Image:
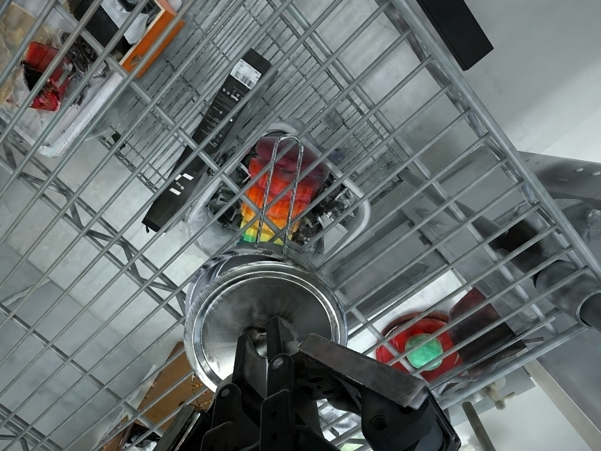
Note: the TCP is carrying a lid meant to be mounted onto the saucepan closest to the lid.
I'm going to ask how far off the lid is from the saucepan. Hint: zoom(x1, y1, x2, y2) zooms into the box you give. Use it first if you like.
zoom(110, 101, 460, 451)
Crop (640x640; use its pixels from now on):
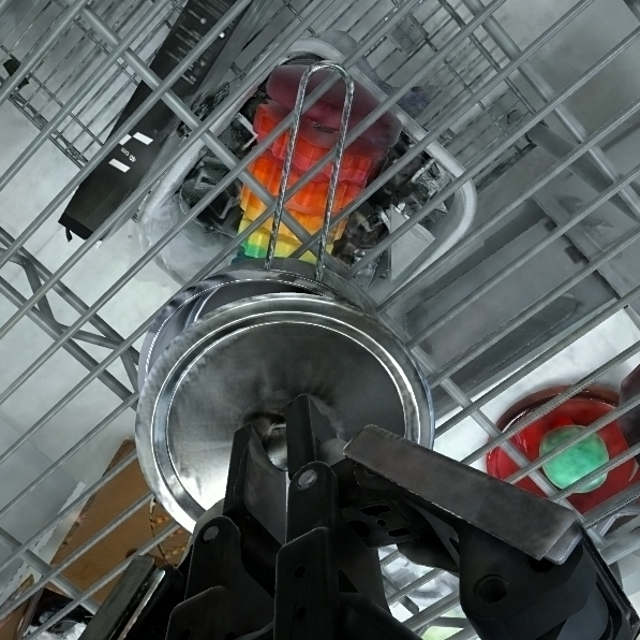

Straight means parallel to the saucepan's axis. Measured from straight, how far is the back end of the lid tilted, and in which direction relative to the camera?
8°, toward the camera

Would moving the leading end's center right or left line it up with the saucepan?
Left

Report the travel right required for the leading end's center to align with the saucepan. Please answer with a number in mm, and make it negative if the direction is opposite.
-11

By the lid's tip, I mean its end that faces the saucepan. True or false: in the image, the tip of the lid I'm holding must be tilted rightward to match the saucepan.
True

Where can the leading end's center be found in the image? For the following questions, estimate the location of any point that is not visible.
(287, 432)

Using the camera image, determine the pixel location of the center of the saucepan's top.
(267, 395)

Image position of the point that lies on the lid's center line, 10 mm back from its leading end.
(286, 450)

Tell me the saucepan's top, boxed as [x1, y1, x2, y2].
[136, 271, 402, 503]

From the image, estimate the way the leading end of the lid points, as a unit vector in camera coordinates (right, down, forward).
[-0.06, -0.21, 0.97]

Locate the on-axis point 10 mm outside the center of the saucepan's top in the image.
(262, 412)

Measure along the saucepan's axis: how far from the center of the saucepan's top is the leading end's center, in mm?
19 mm

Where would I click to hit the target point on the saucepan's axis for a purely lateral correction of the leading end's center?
(256, 428)

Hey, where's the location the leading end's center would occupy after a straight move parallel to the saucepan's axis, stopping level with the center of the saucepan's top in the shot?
(296, 399)
